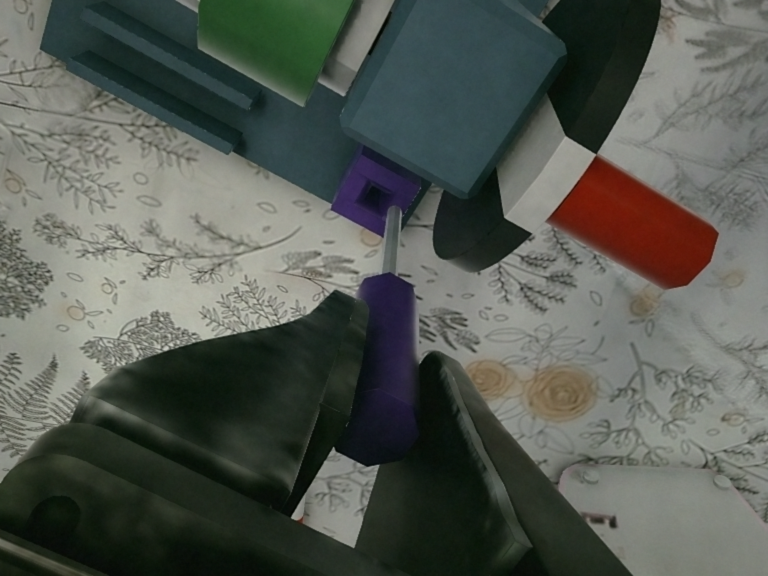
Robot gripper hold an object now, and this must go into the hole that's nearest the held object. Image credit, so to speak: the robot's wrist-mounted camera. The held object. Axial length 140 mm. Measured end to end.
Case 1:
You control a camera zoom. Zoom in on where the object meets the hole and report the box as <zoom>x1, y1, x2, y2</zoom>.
<zoom>320, 130, 470, 280</zoom>
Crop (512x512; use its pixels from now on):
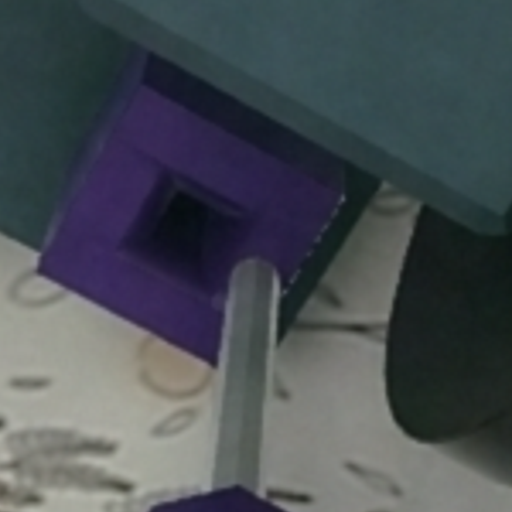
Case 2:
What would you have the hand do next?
Swing the object's back end 7° away from the viewer, pivoting on its leading end. Shift the object 8.1 mm to the left and 1.5 mm toward the viewer. Then slide it straight in.
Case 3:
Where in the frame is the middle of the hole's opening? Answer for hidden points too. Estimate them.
(187, 235)
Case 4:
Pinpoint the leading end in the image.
(255, 275)
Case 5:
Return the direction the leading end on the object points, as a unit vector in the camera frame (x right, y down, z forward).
[0.04, -0.39, 0.92]
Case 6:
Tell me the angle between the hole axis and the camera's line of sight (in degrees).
23
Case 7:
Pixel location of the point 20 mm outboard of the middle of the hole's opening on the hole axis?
(174, 308)
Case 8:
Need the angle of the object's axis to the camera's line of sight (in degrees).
16
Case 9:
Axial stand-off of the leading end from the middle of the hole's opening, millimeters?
5.0 mm
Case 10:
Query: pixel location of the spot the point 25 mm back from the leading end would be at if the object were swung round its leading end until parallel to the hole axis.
(245, 373)
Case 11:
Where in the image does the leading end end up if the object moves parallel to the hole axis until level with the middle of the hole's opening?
(257, 258)
